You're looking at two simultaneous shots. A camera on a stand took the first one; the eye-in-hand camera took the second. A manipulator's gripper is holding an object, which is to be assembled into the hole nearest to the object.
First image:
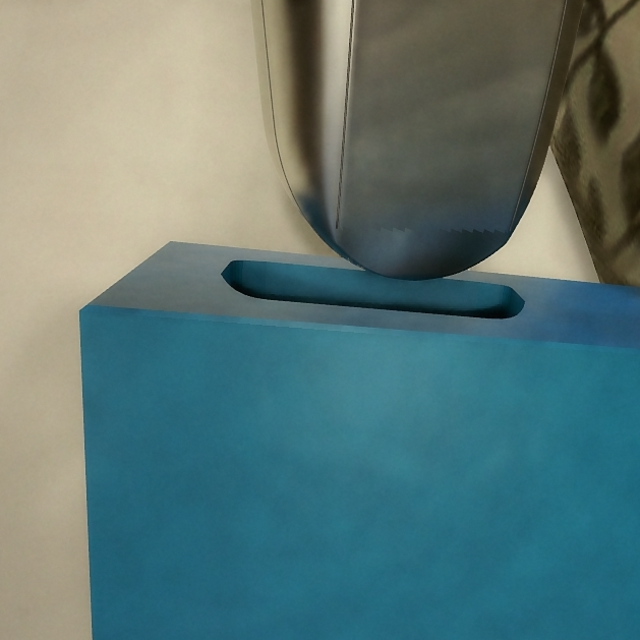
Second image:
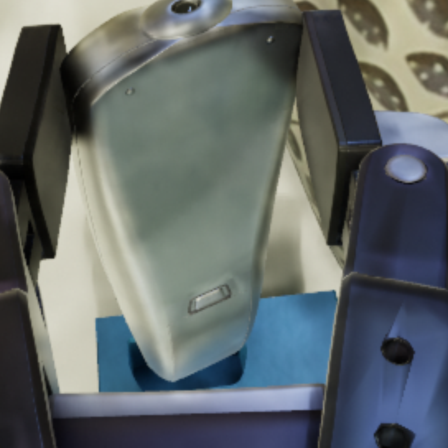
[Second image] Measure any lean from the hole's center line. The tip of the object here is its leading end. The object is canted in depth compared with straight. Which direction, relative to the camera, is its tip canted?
Away from the camera
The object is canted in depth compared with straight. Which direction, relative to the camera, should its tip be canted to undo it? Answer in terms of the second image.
Toward the camera
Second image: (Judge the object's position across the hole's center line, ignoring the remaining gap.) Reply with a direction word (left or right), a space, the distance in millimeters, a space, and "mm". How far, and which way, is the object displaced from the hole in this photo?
right 3 mm
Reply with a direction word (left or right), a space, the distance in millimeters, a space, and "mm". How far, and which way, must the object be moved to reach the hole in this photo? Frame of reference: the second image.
left 3 mm
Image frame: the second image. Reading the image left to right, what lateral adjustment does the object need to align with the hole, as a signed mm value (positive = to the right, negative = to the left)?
-3 mm
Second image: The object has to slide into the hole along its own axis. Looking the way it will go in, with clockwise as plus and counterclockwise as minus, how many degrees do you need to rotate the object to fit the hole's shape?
+17°
